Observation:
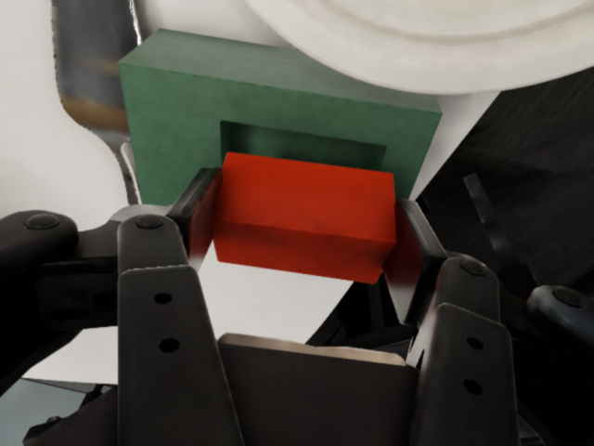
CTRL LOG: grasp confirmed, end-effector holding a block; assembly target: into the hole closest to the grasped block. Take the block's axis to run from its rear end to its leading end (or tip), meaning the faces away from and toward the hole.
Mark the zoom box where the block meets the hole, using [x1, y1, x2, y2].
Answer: [210, 0, 500, 290]
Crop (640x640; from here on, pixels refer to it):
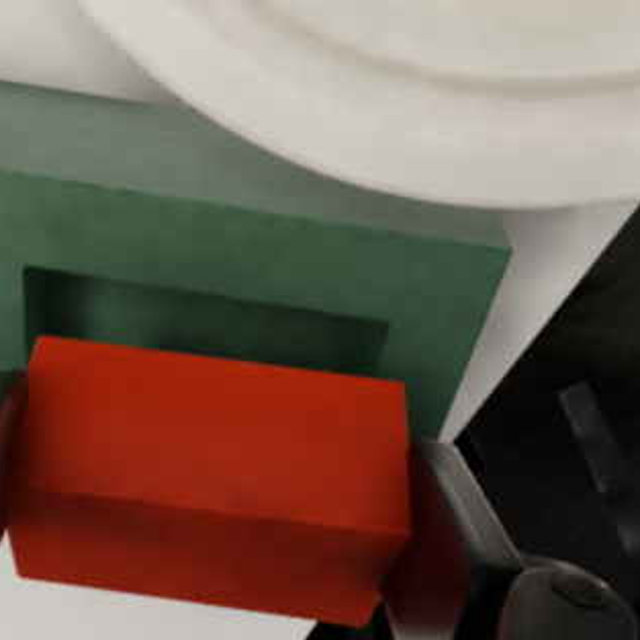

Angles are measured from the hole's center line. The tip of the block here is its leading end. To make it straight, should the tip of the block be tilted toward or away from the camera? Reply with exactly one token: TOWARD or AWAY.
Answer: AWAY

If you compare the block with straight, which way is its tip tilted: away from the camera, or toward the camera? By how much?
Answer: Toward the camera, 13.3 degrees

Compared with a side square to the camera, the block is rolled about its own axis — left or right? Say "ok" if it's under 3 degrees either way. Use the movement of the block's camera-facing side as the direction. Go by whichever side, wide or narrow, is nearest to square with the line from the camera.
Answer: ok

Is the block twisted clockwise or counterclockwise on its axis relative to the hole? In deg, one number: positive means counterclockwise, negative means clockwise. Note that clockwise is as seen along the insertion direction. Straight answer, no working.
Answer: 1.3

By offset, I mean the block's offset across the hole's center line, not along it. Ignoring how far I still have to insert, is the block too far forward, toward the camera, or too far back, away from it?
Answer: It's too far back.

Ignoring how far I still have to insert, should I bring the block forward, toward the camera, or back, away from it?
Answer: I should bring it forward.
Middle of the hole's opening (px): (195,376)
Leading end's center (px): (212,414)
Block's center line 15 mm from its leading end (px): (204,486)
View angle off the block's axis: 49.2 degrees
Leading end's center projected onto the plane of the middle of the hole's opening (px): (216,383)
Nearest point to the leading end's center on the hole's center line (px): (190,407)
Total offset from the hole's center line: 3.9 mm
